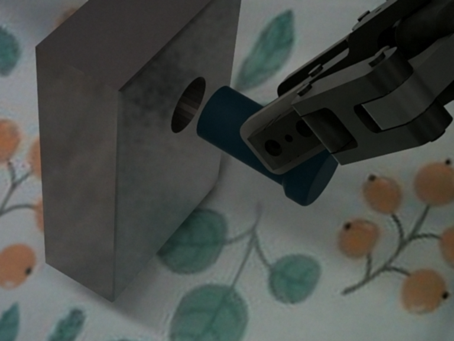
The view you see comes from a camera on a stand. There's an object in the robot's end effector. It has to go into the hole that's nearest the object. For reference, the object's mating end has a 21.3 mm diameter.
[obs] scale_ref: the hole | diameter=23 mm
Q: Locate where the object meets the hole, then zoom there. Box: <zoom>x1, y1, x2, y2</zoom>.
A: <zoom>160, 10, 380, 230</zoom>
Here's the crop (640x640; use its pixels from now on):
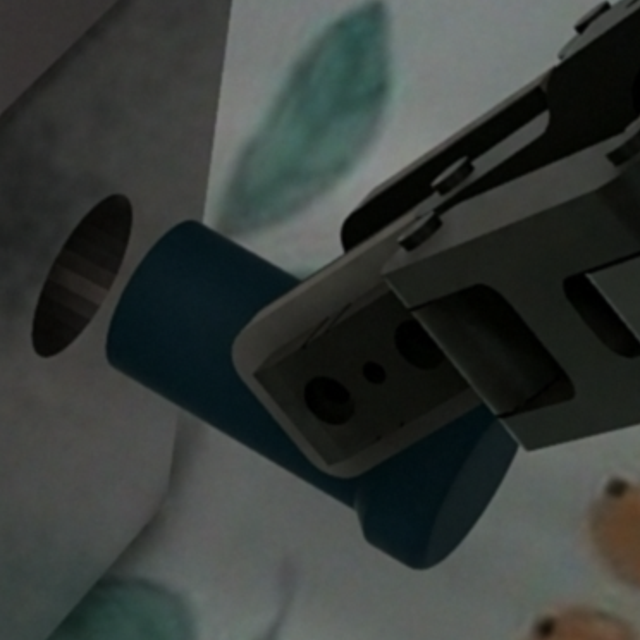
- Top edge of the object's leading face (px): [195, 219]
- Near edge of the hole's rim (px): [54, 261]
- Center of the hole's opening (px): [82, 276]
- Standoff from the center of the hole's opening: 8.9 mm
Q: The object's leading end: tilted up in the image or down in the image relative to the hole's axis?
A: Up
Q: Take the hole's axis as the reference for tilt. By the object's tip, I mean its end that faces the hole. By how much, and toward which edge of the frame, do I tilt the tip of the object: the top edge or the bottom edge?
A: 2° toward the bottom edge
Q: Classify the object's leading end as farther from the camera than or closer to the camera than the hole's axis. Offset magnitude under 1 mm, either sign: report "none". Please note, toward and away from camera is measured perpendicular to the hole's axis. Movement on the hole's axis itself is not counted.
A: Farther
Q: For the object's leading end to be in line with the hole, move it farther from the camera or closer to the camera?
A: Closer
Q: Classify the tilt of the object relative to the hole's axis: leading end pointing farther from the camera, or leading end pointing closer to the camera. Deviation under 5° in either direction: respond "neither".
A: neither
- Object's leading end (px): [153, 293]
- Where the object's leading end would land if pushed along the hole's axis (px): [94, 262]
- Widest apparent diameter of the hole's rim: 182 px
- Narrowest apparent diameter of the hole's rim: 62 px
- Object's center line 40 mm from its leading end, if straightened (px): [426, 436]
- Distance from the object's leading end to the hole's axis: 2.7 mm
